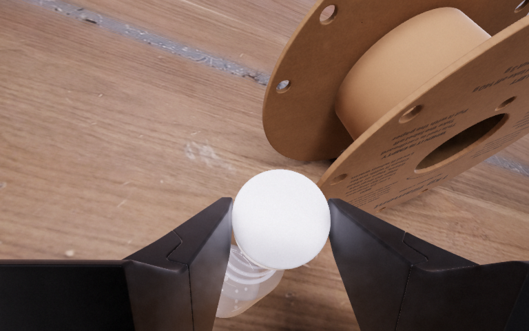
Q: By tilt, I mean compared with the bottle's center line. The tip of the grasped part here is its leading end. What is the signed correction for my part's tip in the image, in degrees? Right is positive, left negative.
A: -13°
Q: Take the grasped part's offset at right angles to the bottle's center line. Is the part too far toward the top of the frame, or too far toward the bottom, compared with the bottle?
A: Too far toward the top
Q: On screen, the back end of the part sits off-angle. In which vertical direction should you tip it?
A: Up
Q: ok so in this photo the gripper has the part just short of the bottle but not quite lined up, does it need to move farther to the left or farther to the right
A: farther to the left
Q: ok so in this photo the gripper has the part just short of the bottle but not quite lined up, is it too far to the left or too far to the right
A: too far to the right
